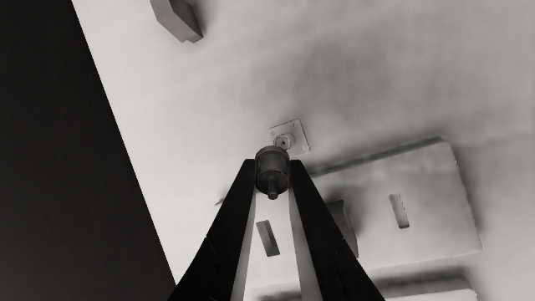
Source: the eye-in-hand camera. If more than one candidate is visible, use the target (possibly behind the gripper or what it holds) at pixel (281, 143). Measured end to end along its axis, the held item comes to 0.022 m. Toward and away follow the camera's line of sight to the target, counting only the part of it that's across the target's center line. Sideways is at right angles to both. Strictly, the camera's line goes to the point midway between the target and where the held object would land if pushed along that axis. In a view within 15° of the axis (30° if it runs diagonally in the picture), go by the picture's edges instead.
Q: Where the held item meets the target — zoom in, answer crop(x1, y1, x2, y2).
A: crop(220, 120, 320, 220)
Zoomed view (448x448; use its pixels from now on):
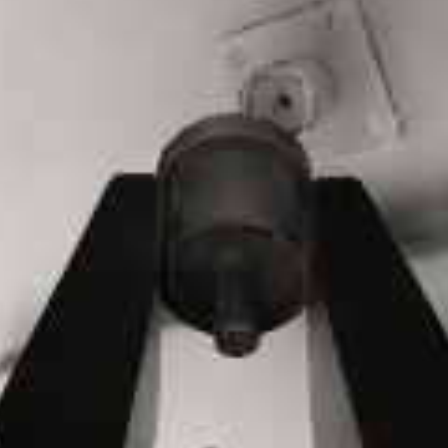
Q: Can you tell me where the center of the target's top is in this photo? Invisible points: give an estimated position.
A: (276, 105)
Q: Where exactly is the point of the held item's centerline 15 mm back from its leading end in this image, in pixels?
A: (235, 282)
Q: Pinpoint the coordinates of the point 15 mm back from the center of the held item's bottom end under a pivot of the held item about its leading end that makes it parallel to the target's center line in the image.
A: (186, 206)
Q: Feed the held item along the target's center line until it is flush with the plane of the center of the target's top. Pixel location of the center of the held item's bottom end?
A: (260, 157)
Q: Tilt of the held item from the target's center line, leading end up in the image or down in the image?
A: Up
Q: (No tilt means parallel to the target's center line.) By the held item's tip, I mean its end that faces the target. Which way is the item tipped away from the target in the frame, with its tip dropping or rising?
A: rising
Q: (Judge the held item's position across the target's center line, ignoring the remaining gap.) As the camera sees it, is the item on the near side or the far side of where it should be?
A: the far side
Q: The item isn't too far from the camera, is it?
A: Yes, it is.
